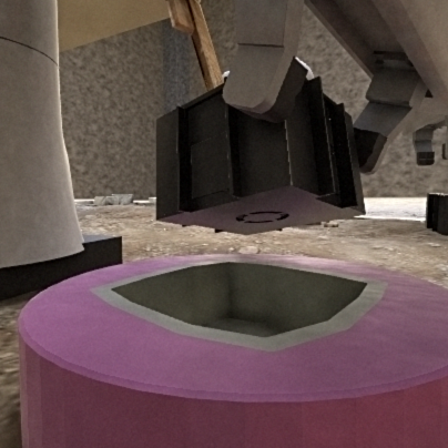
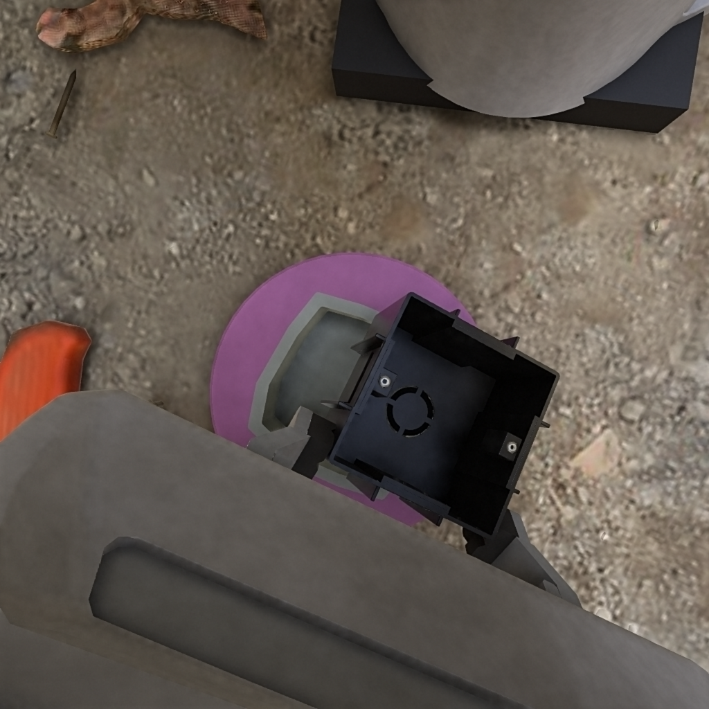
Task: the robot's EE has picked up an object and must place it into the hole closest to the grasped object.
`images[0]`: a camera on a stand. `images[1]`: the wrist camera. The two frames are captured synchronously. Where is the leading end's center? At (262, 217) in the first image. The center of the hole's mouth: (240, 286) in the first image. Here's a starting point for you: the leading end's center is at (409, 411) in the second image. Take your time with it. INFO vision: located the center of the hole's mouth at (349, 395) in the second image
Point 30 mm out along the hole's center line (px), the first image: (239, 201)
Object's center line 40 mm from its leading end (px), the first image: (255, 130)
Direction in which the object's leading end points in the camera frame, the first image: [0.04, 0.97, -0.24]
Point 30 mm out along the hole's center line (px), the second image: (344, 402)
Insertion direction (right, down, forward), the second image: [0.06, -0.01, 1.00]
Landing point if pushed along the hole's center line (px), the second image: (406, 405)
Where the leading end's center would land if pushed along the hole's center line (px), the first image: (262, 270)

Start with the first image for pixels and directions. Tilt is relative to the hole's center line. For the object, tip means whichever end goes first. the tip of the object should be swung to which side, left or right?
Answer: left

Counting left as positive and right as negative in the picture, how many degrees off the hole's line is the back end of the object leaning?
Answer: 3.2°

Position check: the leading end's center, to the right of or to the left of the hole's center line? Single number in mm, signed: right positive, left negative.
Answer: 9

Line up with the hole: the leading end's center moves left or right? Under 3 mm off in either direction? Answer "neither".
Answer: Left

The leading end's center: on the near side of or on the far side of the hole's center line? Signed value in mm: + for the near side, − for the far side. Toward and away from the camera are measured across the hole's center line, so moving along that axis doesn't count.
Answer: -27

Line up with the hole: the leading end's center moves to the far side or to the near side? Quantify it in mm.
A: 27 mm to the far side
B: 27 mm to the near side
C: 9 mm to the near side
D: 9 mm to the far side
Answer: B

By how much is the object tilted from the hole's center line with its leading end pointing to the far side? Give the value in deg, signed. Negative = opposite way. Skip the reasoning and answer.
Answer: -15.9

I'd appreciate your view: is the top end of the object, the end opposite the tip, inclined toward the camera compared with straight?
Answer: No

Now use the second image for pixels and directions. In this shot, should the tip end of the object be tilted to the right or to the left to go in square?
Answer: It should be tilted to the right.

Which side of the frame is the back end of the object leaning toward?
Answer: Right
